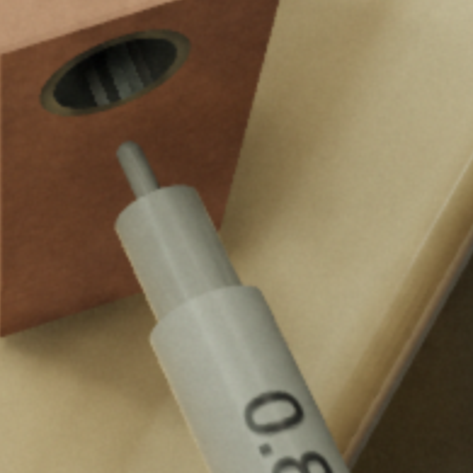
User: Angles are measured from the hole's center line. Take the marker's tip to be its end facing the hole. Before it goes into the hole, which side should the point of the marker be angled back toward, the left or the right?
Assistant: It should be angled back toward the right.

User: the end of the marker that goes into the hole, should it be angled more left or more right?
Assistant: right

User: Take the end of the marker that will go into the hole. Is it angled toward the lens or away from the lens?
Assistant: Away from the lens

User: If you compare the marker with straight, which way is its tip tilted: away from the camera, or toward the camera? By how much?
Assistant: Away from the camera, 5 degrees

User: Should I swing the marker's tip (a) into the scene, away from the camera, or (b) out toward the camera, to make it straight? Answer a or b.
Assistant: b

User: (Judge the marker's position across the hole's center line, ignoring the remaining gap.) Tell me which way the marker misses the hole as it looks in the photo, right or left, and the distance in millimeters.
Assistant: Left, 1.7 millimeters

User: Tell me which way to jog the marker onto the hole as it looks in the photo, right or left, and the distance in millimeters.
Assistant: Right, 1.7 millimeters

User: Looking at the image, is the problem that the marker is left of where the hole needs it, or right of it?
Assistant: It's left of it.

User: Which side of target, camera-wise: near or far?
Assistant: Far.
